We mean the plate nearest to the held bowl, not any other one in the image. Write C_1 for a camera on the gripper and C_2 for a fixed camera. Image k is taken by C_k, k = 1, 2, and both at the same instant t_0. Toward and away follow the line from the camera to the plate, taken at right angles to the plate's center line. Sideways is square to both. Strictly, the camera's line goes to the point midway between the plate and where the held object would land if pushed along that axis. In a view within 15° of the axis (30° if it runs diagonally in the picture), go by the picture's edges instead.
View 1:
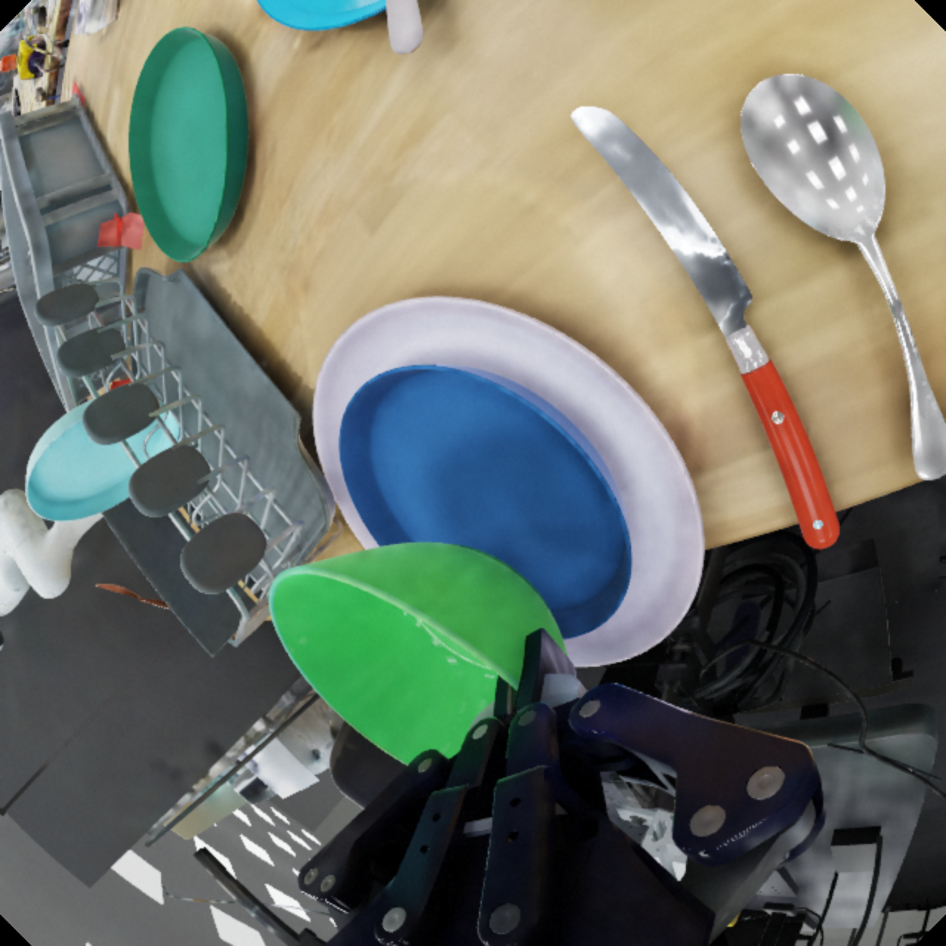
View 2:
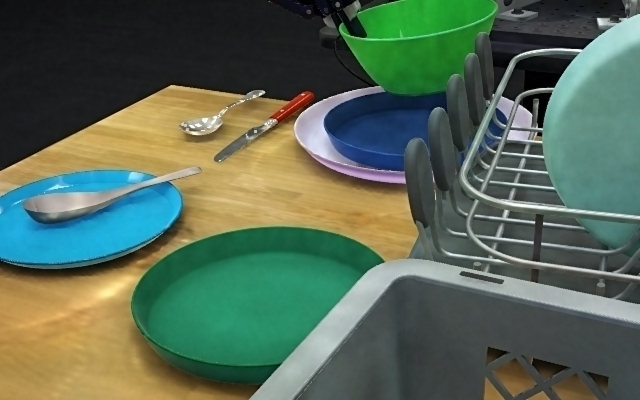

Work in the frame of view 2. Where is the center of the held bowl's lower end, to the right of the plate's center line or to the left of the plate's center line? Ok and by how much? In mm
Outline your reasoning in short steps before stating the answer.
Leading end at (425, 81), plate at (415, 120)
Gap along the axis ≈ 29.7 mm
Pushed straight in, it lands at (424, 109)
Its miss has a component of 9.4 px to the right
Scale that way ≈ 0.98 px/mm
Offset = 9.4 / 0.98 = 9.6 mm
Final answer: right, 9.6 mm
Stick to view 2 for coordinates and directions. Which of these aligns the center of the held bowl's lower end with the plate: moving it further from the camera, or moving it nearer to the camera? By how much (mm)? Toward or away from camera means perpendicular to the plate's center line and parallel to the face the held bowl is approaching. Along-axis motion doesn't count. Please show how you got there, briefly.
View 2: leading end at (425, 81), plate at (415, 120)
View 1: leading end at (477, 610), plate at (464, 527)
Let g be the gap along the axis, d the offset away from view 2's camera, and s the offset to the right in view 2
s ≈ 9.6 mm
In view 2 it looks 39.5 mm out along the axis: 0.94 g + 0.35 d = 39.5
In view 1 it looks 33.7 mm across the axis (right is positive): 1.0 d + 0.06 s = 33.7
Solving: g = 29.7 mm, d = 33.1 mm
Final answer: nearer, 33.1 mm
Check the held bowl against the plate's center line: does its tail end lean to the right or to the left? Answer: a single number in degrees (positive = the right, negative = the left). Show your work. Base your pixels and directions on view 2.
Leading end at (425, 81)
50 mm back along its center line: (419, 34)
If it were straight, that would be at (425, 34)
The difference has a component of 6.3 px to the left
At about 1.0 px/mm, that's 6.3 / 1.0 = 6.3 mm
Its tail end leans asin(6.3 / 50) = 7° that way, so its leading end points to the right
Final answer: -7
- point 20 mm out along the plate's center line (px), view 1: (443, 551)
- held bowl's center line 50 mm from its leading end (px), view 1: (426, 681)
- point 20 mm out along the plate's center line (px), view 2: (415, 101)
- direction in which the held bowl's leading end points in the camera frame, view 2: [0.16, 0.90, 0.41]
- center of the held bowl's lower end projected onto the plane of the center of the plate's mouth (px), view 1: (504, 572)
